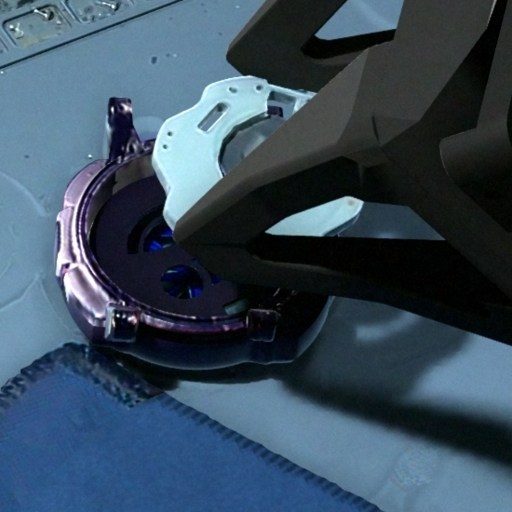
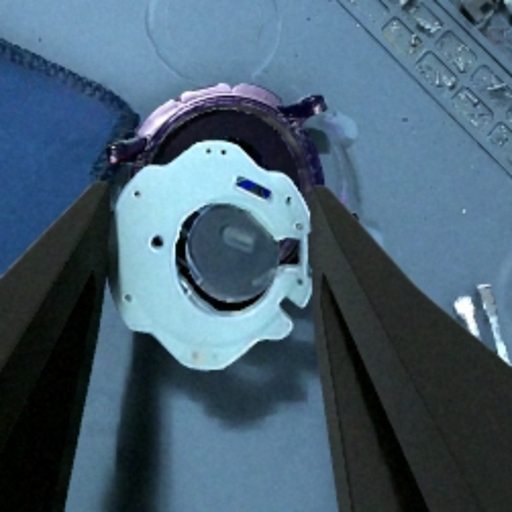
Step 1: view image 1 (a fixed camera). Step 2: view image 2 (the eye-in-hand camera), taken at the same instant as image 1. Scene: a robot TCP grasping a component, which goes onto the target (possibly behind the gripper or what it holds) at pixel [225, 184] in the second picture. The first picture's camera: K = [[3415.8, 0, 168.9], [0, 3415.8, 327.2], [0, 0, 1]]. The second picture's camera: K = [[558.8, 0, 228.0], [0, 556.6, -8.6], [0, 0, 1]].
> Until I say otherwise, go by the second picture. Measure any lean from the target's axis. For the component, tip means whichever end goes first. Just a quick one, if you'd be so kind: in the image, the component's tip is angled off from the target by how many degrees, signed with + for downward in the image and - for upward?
-2°
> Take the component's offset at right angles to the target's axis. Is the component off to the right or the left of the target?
It's off to the left.
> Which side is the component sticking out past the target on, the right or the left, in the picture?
left
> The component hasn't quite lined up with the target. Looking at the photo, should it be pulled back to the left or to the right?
It should be pulled back to the right.
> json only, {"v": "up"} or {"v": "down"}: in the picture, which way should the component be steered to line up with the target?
{"v": "up"}
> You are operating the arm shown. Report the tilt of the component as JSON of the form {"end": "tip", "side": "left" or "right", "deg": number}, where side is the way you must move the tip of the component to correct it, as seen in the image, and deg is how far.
{"end": "tip", "side": "left", "deg": 9}
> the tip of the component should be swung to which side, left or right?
left
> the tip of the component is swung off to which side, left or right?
right
